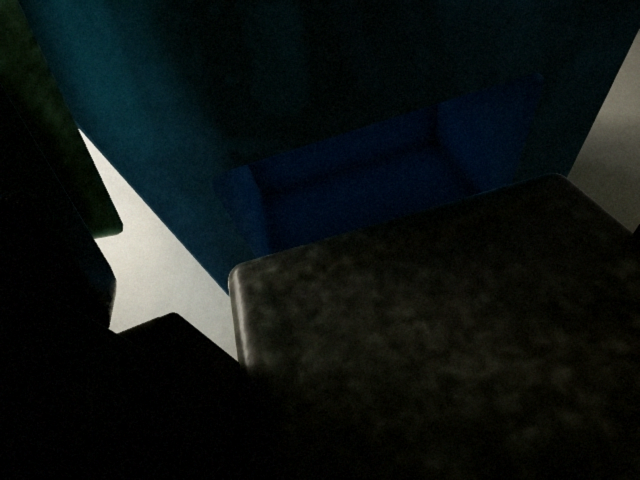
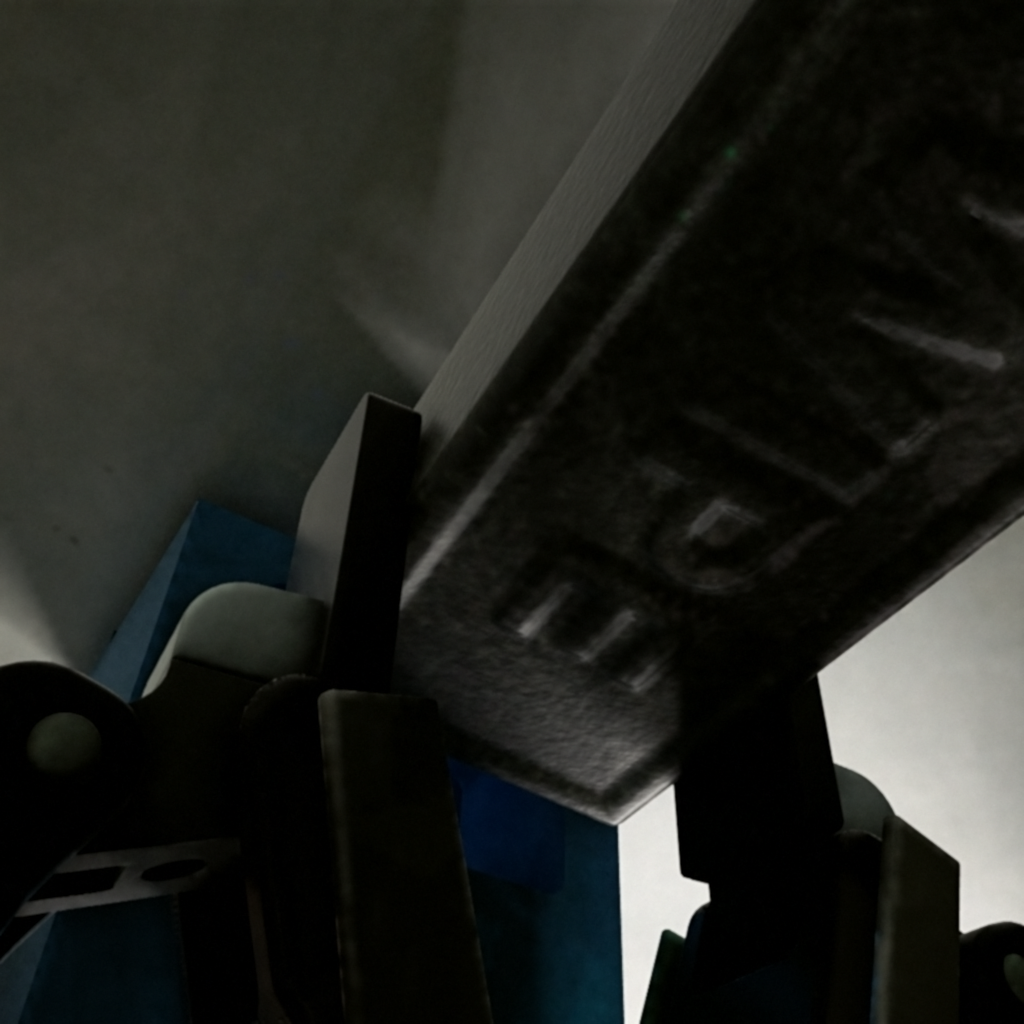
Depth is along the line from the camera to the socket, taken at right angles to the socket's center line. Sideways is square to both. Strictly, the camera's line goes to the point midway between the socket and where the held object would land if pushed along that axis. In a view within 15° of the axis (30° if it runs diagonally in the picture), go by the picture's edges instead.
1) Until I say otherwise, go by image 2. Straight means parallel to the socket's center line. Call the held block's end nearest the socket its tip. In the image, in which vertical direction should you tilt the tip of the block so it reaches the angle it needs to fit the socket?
Up
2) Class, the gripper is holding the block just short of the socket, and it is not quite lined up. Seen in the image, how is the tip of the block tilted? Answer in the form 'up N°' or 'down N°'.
down 4°
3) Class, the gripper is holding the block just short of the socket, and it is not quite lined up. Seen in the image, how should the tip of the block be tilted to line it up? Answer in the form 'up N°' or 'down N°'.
up 4°
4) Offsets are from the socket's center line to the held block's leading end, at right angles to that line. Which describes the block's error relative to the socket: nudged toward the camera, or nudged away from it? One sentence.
It's nudged away from the camera.
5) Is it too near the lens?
No
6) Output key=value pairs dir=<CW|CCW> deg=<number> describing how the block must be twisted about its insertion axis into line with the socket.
dir=CCW deg=6
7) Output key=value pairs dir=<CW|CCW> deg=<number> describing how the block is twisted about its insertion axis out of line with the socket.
dir=CW deg=6
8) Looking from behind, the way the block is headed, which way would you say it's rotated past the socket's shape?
Clockwise.
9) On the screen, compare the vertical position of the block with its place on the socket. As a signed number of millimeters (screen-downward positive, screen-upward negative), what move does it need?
+1 mm
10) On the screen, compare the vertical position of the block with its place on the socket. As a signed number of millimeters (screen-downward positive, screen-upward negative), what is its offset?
-1 mm
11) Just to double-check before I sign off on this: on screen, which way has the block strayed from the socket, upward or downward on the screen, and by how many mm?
Upward, 1 mm
